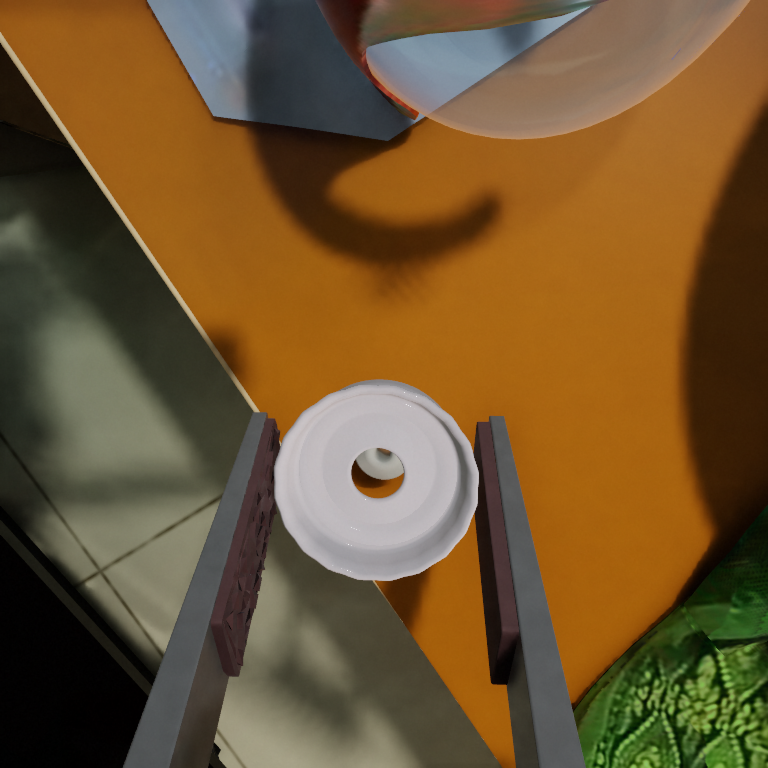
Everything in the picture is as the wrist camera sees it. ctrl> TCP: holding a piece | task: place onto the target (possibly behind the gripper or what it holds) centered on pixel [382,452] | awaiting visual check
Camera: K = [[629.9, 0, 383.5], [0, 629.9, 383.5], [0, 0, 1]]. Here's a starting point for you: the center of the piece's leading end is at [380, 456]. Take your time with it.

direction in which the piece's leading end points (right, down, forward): [0.04, -0.18, 0.98]
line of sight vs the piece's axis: 17°
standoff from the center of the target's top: 10.9 mm
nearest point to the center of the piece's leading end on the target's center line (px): [378, 464]
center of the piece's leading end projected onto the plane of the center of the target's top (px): [384, 444]
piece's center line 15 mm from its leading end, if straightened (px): [372, 475]

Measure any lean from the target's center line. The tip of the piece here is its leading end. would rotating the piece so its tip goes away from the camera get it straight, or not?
no

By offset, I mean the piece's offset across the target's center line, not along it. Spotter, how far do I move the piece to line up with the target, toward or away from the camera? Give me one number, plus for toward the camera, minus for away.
-2.3 mm

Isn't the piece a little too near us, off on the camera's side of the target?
Yes

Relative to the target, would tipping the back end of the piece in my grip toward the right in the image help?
No

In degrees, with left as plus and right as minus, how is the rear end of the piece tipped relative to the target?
-4°
